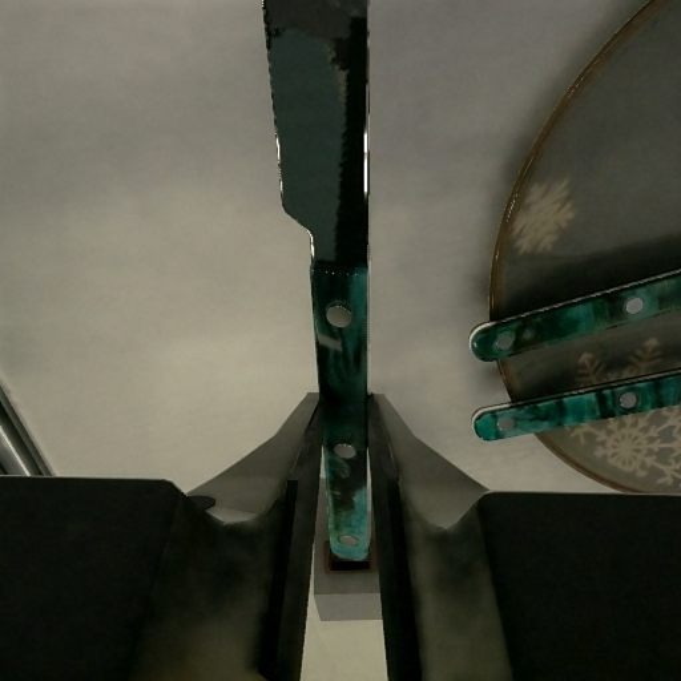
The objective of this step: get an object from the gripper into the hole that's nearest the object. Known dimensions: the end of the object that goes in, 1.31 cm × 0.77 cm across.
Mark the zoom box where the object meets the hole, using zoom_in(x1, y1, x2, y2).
zoom_in(260, 420, 420, 580)
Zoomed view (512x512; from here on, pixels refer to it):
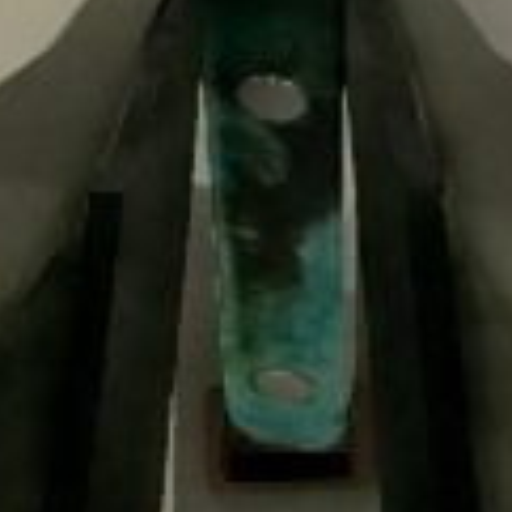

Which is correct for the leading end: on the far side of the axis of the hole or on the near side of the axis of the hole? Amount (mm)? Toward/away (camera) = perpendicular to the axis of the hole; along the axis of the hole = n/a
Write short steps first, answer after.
Leading end at (291, 417), hole at (287, 436)
Gap along the axis ≈ 0.9 mm
Pushed straight in, it lands at (291, 419)
Its miss has a component of 16.5 px to the far side
Scale that way ≈ 9.43 px/mm
Offset = 16.5 / 9.43 = 1.7 mm
Answer: 1.7 mm to the far side

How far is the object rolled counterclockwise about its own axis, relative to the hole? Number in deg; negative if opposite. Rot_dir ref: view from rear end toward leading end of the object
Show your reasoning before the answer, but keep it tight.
Across its leading end, its midline runs from (254, 410) to (328, 423)
Matched to the hole, that would run from (254, 418) to (329, 416)
So it's rolled about 13° clockwise
Answer: -13

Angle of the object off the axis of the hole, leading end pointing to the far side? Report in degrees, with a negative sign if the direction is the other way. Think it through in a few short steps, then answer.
If it were straight, the object would be seen about 16° from end-on
It's seen about 29° from end-on
Its rear end leans 29 - 16 = 13° to the far side, so its leading end points to the near side
Answer: -13

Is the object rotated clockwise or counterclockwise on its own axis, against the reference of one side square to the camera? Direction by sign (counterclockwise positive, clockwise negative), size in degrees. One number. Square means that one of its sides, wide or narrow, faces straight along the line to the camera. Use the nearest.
-13

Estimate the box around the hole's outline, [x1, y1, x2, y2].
[220, 390, 357, 483]

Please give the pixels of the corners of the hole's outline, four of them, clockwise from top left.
(220, 394), (352, 390), (357, 479), (220, 483)

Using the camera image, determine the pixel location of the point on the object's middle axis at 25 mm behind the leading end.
(287, 287)
